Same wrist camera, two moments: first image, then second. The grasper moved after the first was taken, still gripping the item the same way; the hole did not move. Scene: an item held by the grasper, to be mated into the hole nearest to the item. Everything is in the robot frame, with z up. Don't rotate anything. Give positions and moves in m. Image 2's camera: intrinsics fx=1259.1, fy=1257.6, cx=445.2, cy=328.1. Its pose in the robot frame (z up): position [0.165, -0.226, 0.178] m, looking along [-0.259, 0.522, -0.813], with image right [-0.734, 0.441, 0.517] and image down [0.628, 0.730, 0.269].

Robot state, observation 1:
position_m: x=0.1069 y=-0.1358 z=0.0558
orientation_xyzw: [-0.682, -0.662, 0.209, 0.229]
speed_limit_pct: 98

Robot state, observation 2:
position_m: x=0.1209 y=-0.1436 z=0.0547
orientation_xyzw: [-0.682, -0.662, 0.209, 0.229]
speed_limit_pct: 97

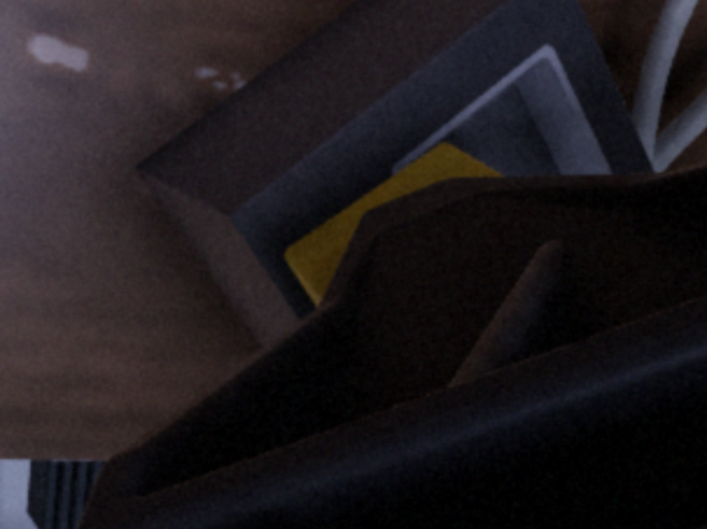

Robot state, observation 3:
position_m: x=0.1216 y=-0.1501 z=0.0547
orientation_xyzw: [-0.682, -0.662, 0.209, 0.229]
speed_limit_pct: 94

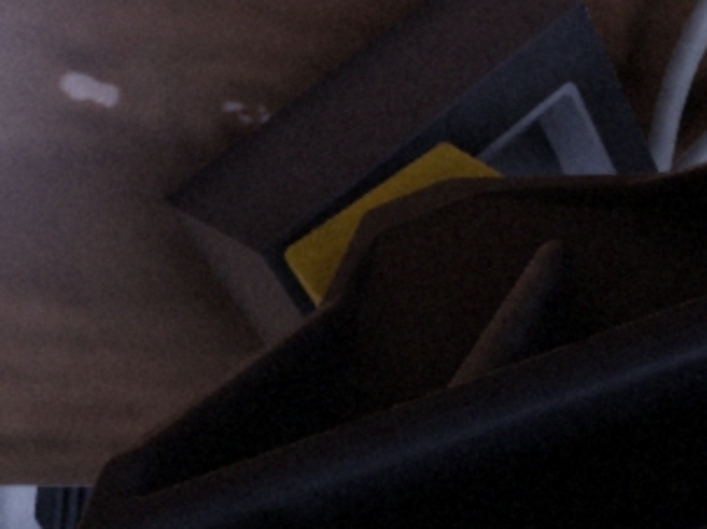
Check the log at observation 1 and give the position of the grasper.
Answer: x=0.1069 y=-0.1358 z=0.0558
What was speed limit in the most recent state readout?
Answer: 94%
